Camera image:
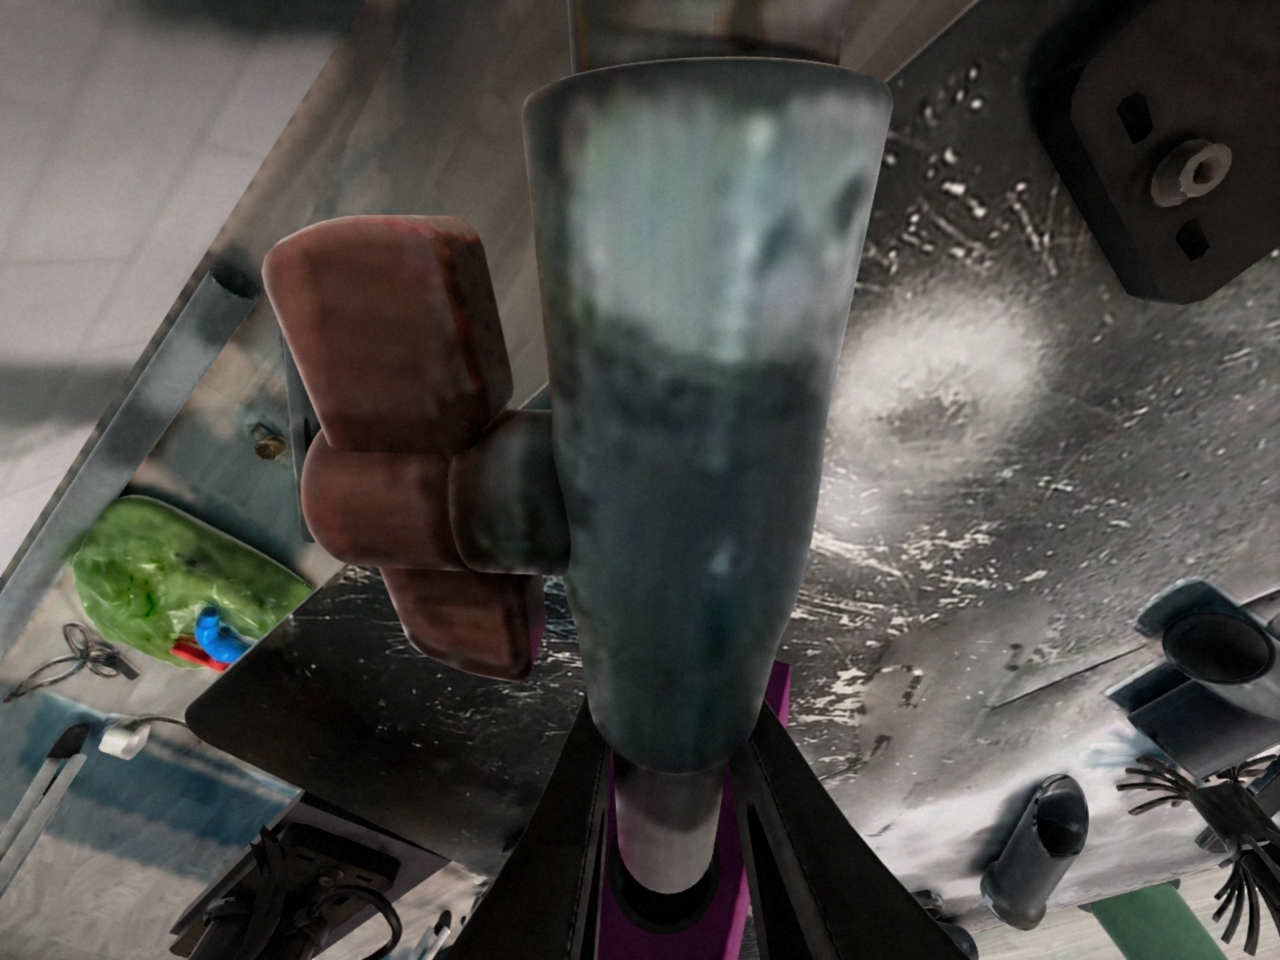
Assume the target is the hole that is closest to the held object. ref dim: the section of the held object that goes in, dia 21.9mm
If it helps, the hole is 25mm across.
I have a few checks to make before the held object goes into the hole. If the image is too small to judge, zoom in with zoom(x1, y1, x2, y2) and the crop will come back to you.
zoom(460, 430, 990, 960)
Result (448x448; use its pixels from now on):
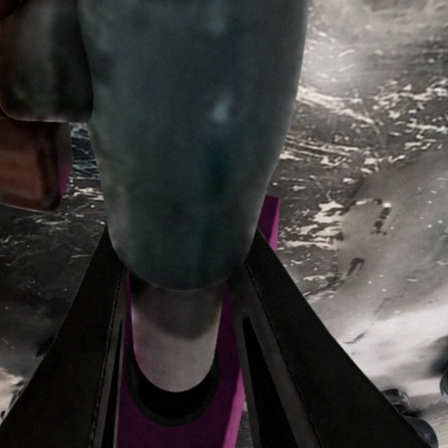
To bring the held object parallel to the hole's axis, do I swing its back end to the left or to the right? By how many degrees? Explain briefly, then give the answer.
Leading end at x=173, y=340
50 mm back along its center line: x=178, y=223
If it were straight, that would be at x=153, y=216
The difference has a component of 23.0 px to the right
At about 4.78 px/mm, that's 23.0 / 4.78 = 4.8 mm
Its back end leans asin(4.8 / 50) = 6° that way, so its leading end points to the left
Answer: 6° left
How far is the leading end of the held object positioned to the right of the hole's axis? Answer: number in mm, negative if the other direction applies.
1.6
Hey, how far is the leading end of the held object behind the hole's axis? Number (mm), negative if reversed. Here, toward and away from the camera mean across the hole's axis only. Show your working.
Leading end at x=173, y=340, hole at x=171, y=363
Gap along the axis ≈ 21.5 mm
Pushed straight in, it lands at x=180, y=378
Its miss has a component of 17.0 px toward the viewer
Scale that way ≈ 4.02 px/mm
Offset = 17.0 / 4.02 = 4.2 mm
Answer: -4.2
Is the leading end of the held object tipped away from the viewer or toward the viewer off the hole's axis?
away
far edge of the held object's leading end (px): x=166, y=298
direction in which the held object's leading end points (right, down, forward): [0.01, 0.87, 0.50]
